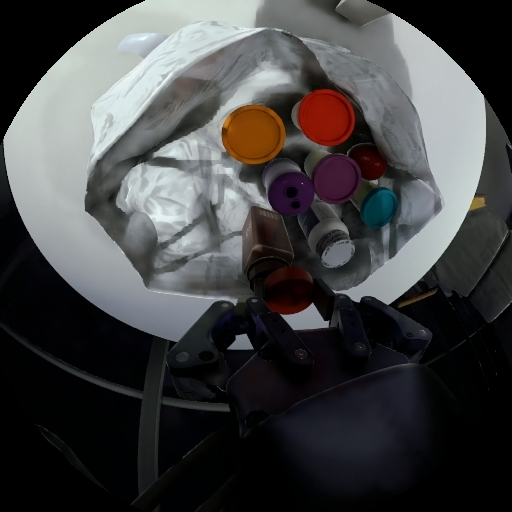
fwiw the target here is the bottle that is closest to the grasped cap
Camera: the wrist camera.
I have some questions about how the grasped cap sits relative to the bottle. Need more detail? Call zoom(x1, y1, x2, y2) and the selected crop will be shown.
zoom(250, 200, 390, 340)
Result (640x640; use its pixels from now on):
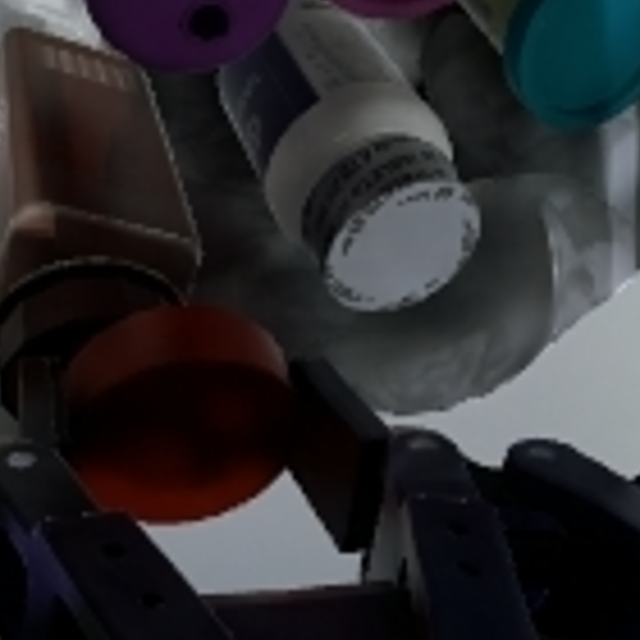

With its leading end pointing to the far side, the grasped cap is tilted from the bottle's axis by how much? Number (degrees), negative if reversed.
9

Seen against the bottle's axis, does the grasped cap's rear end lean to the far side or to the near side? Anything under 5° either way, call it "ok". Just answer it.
near side
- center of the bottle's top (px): (94, 385)
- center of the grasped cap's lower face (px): (173, 396)
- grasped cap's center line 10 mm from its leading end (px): (181, 433)
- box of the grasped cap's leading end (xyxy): [57, 302, 285, 475]
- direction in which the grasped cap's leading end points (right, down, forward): [-0.01, -0.54, 0.84]
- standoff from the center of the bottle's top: 7.1 mm
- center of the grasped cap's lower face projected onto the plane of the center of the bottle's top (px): (167, 368)
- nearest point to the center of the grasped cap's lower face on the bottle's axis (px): (98, 413)
